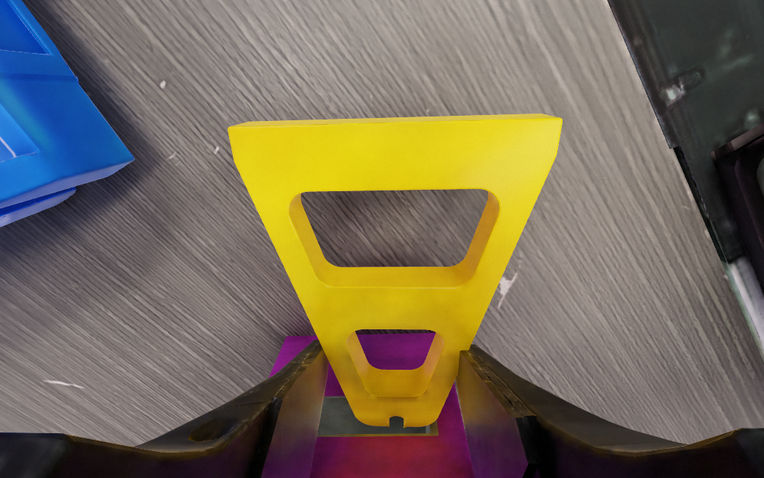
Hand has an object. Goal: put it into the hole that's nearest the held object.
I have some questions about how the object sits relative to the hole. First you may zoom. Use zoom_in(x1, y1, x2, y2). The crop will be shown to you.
zoom_in(100, 20, 550, 470)
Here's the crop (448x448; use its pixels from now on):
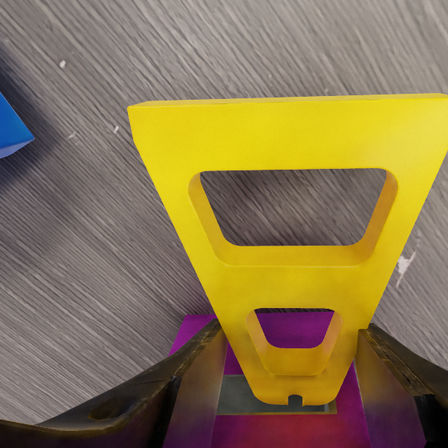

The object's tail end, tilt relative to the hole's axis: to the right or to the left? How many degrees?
1° right

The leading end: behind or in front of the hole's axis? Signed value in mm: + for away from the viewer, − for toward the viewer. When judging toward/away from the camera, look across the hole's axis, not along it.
-1.6

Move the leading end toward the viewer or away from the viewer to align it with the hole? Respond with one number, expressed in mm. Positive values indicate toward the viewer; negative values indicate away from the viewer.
-1.6

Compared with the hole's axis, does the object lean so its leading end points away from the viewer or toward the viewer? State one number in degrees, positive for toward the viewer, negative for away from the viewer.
-1
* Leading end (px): (295, 391)
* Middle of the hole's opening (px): (266, 393)
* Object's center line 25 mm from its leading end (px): (294, 349)
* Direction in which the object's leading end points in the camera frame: [0.03, 0.91, 0.41]
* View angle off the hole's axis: 40°
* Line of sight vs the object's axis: 39°
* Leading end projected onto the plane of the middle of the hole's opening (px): (295, 393)
